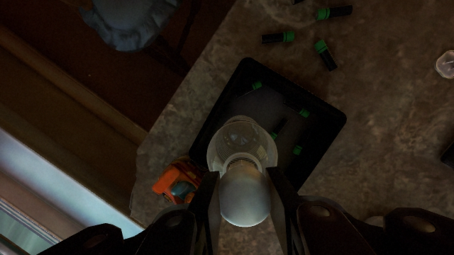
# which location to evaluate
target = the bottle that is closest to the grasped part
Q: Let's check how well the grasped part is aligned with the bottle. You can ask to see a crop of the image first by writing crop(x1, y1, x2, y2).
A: crop(180, 140, 280, 240)
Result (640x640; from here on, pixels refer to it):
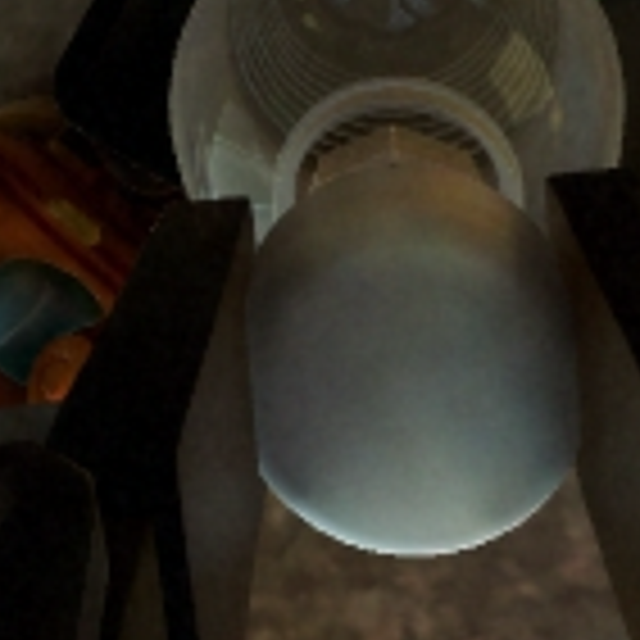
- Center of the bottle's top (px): (398, 253)
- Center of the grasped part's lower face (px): (405, 324)
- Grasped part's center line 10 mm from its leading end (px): (410, 389)
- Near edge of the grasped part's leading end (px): (398, 163)
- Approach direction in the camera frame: [0.07, -0.12, 0.99]
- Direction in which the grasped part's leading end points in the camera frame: [0.05, -0.11, 0.99]
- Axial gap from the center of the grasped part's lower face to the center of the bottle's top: 20.5 mm
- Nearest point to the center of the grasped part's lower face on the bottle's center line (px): (403, 359)
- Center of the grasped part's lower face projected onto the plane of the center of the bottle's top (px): (400, 224)
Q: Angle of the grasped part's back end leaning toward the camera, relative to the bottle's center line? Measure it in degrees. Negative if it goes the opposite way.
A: +1
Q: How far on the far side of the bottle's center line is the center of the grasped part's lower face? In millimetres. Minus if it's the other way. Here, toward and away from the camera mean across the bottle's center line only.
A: -3.0
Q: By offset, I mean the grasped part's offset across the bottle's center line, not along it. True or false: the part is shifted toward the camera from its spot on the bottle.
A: True
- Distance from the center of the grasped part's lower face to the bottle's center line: 3.0 mm
